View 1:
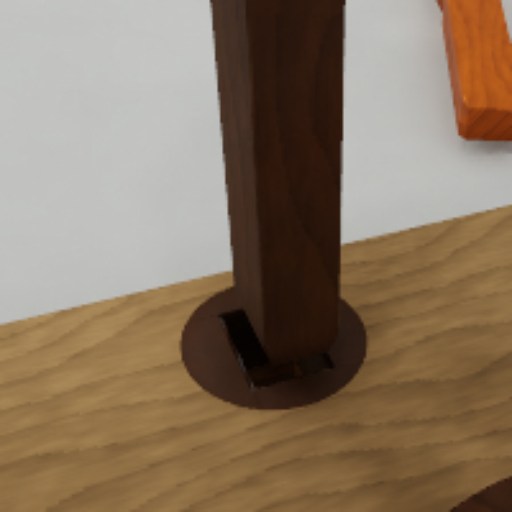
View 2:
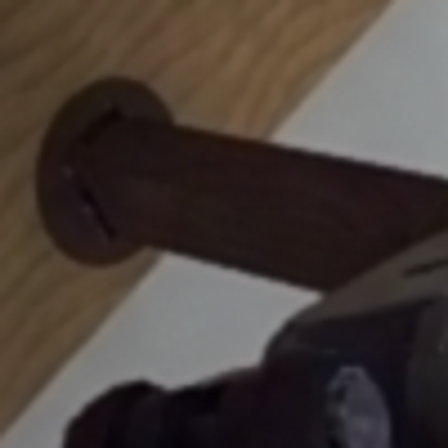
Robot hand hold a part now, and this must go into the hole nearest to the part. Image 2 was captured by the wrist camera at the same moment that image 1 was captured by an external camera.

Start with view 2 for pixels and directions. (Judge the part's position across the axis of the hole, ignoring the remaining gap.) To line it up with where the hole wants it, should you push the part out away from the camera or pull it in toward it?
Push out
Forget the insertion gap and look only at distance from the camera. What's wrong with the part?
Too close to the camera.
